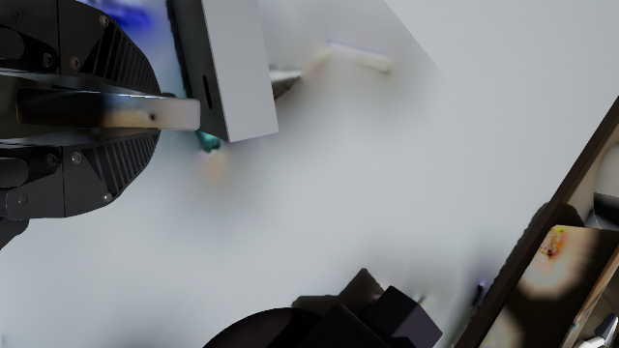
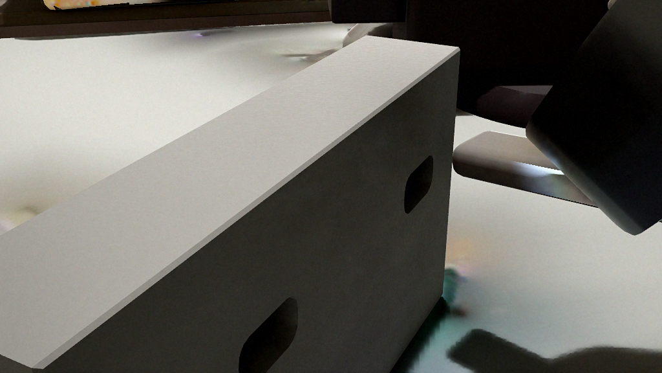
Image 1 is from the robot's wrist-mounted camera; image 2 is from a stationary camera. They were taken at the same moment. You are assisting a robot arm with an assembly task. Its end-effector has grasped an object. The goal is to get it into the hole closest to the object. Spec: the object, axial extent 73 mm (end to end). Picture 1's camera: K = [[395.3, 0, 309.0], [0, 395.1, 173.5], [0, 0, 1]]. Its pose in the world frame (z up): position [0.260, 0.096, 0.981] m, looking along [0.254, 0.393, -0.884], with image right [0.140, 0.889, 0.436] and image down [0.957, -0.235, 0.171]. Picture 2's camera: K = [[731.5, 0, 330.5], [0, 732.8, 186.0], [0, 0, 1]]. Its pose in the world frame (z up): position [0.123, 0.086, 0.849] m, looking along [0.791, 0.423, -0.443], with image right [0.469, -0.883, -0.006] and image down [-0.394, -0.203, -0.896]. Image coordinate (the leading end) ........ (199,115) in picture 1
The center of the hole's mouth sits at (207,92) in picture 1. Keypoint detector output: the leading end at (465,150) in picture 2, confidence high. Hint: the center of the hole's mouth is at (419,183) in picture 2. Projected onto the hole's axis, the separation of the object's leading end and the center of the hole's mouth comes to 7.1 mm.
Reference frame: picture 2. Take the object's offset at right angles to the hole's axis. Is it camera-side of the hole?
No.

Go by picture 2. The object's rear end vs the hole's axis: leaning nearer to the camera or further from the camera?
Nearer

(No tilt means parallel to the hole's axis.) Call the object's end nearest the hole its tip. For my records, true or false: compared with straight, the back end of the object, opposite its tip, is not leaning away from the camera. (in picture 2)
True

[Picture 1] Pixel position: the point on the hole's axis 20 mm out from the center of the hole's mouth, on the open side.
(166,98)

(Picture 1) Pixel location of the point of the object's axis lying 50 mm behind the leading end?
(82,109)

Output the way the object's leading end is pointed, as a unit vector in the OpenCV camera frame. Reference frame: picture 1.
[0.86, -0.03, 0.51]

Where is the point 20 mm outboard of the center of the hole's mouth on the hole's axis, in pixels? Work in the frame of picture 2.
(506,202)

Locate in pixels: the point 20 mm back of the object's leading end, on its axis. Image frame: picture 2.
(547,167)

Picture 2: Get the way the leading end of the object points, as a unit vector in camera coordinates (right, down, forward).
[-0.75, -0.21, 0.63]

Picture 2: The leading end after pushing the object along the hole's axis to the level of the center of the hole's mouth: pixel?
(436,145)

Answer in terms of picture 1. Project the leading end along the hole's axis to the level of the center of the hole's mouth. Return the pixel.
(214,112)
